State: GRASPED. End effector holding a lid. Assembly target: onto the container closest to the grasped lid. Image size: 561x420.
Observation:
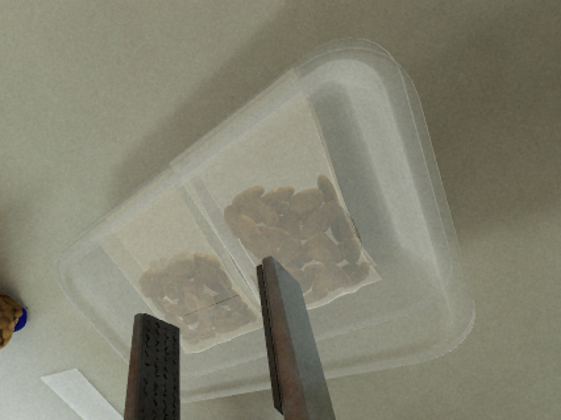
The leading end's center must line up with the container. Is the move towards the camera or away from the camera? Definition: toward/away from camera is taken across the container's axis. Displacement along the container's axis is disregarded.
towards
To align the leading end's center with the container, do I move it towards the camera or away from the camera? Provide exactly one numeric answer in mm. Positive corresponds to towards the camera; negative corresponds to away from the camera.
4.8
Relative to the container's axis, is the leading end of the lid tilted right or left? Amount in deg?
5 degrees right
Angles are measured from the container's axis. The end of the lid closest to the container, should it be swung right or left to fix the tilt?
It should be swung left.
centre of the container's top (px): [233, 273]
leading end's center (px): [225, 298]
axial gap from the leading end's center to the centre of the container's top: 15.7 mm
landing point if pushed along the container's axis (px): [231, 281]
